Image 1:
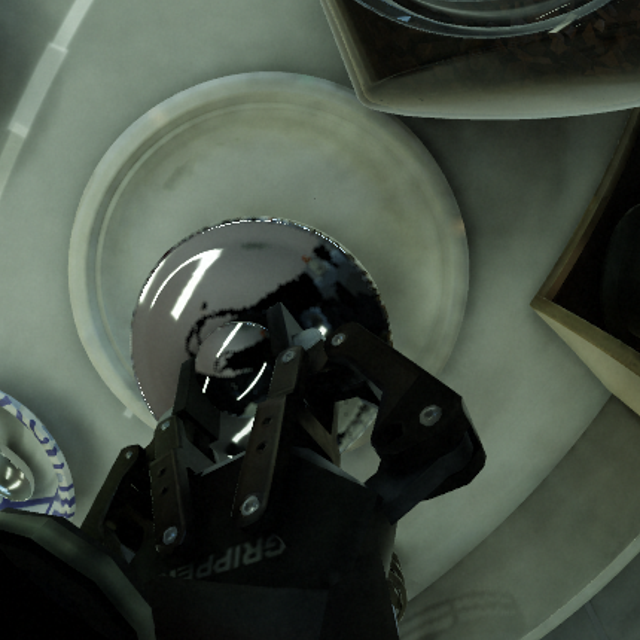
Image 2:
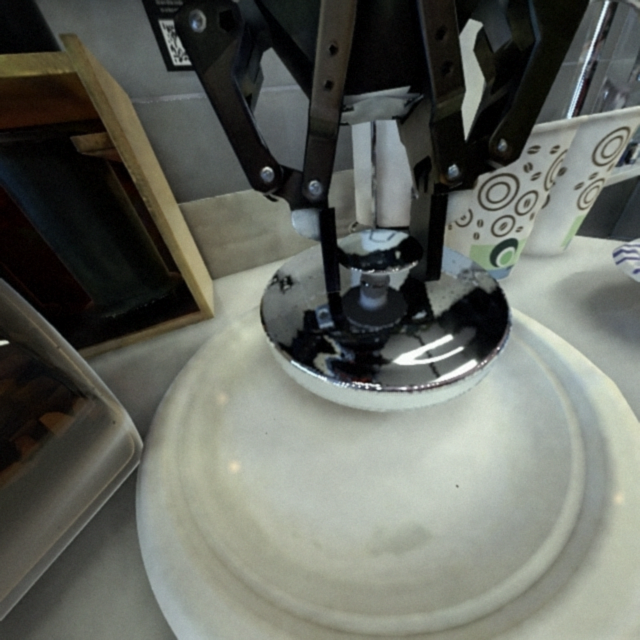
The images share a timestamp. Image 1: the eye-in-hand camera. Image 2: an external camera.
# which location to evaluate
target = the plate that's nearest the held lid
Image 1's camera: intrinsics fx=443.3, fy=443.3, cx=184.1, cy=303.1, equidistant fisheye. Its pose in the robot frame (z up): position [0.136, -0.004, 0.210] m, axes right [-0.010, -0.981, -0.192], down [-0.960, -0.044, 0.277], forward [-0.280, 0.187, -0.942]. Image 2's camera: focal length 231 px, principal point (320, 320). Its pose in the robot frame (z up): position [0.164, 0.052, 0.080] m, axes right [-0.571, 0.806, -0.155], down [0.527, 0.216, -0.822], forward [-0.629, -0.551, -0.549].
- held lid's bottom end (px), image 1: (259, 349)
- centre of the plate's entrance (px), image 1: (268, 289)
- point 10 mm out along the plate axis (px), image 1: (268, 293)
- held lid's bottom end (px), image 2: (372, 306)
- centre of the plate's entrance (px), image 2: (349, 356)
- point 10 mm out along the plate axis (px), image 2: (348, 343)
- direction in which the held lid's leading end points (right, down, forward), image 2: [0.09, 0.71, 0.70]
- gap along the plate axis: 20.3 mm
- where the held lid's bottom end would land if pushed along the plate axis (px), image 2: (373, 332)
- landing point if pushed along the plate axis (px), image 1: (260, 335)

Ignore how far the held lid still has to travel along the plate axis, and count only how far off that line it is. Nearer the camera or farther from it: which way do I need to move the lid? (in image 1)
Nearer the camera.

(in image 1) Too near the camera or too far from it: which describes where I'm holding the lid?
Too far from it.

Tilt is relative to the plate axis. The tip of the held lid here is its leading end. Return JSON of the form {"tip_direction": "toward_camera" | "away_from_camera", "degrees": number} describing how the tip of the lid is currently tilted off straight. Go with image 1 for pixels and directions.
{"tip_direction": "away_from_camera", "degrees": 6.7}

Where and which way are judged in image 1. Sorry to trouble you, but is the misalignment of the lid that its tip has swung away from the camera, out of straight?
Yes

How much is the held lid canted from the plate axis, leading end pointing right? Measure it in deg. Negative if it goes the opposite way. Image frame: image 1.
9.1

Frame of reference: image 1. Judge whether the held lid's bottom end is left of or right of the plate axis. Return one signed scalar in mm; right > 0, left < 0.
-2.7

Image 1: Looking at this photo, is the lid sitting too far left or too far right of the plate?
It's sitting too far left.
